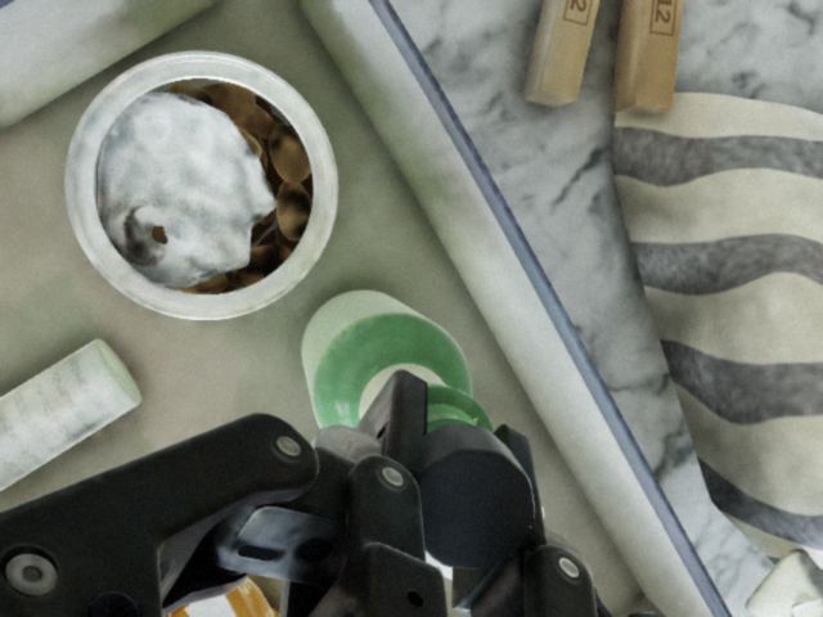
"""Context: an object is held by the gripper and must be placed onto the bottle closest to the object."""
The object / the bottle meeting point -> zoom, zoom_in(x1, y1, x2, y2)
zoom_in(370, 360, 570, 560)
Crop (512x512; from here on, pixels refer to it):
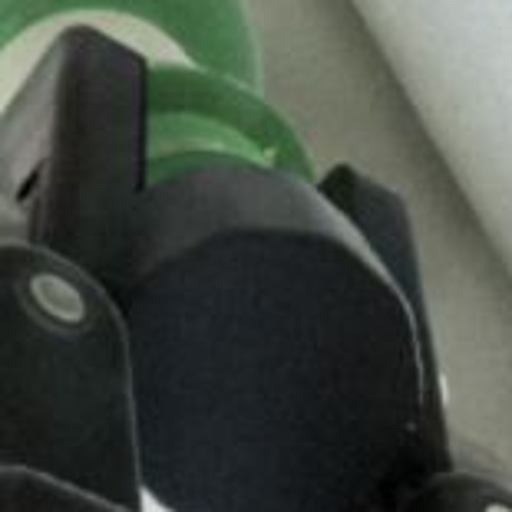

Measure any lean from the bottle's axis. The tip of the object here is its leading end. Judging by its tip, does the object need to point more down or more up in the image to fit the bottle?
down

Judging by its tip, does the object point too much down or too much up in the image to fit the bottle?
up

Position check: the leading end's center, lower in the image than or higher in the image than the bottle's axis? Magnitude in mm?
1 mm higher

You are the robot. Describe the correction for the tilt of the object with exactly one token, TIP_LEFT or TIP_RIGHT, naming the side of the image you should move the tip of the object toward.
TIP_LEFT

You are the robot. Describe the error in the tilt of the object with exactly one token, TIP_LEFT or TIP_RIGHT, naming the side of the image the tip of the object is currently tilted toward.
TIP_RIGHT

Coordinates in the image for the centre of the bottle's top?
(198,273)

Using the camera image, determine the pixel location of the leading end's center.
(224,306)

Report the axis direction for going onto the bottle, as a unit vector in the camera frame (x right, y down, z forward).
[-0.15, -0.09, 0.98]

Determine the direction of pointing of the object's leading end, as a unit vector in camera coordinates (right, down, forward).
[-0.11, -0.18, 0.98]

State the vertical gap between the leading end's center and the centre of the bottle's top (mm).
15

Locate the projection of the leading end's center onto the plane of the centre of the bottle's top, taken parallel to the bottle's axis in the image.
(186,255)

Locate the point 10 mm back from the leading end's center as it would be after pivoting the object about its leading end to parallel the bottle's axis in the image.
(254,346)
